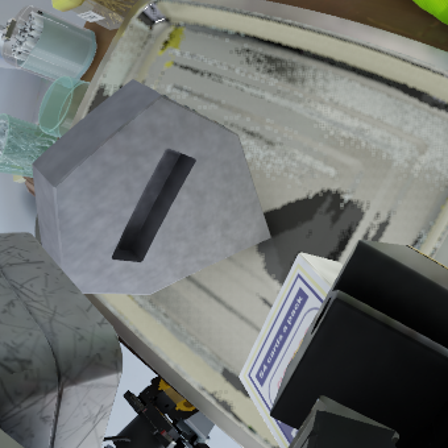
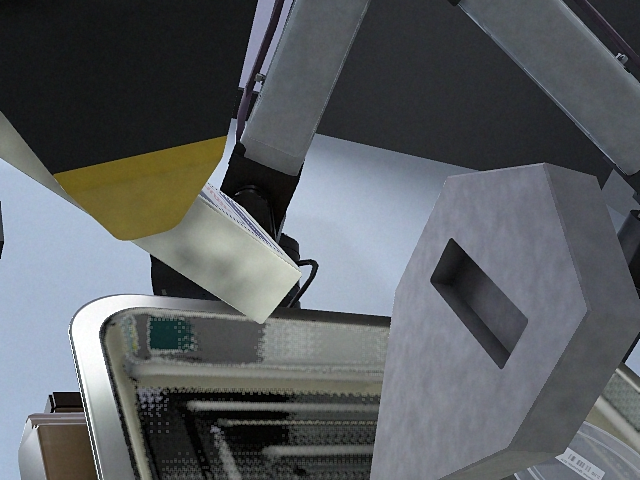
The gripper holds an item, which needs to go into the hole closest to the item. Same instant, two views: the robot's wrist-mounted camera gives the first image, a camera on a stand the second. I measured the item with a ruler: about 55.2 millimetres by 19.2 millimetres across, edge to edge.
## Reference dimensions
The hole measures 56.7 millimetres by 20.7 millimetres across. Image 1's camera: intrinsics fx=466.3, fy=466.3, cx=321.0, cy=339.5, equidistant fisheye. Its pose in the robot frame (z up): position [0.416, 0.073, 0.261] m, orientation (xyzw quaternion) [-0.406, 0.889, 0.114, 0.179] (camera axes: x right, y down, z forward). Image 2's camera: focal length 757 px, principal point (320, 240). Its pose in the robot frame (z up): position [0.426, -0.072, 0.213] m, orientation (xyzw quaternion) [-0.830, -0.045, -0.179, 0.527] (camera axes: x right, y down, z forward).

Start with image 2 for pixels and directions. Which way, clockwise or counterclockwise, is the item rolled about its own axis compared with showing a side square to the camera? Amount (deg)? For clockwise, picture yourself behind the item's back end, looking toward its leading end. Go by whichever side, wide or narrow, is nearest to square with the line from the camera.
8° clockwise
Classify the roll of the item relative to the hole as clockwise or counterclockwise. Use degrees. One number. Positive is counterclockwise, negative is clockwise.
+9
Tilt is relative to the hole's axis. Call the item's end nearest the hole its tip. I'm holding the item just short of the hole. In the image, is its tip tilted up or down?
Down
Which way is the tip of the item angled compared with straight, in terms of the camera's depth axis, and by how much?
Away from the camera, 11°
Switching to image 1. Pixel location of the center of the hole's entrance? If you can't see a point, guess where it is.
(152, 208)
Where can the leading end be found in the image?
(286, 320)
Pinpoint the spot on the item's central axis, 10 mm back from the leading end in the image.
(298, 336)
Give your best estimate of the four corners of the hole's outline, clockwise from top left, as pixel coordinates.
(166, 147), (197, 159), (142, 262), (110, 259)
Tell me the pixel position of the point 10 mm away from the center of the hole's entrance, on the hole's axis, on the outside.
(165, 218)
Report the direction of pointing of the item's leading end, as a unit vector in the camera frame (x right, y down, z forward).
[-0.49, -0.60, 0.64]
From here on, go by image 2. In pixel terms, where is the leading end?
(253, 262)
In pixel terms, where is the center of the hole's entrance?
(474, 298)
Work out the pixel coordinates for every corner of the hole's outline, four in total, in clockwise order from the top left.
(450, 236), (529, 320), (501, 371), (429, 281)
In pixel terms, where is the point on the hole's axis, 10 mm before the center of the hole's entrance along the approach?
(451, 295)
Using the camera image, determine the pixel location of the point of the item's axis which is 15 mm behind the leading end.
(217, 237)
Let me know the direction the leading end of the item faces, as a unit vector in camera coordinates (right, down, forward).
[0.67, 0.52, 0.53]
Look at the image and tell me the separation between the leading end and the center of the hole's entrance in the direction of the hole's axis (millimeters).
86.2
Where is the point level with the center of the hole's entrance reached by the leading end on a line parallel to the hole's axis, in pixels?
(474, 298)
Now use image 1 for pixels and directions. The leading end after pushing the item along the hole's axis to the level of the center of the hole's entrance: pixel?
(152, 208)
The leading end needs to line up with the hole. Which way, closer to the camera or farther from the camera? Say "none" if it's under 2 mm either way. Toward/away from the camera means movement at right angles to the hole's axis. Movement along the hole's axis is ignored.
none
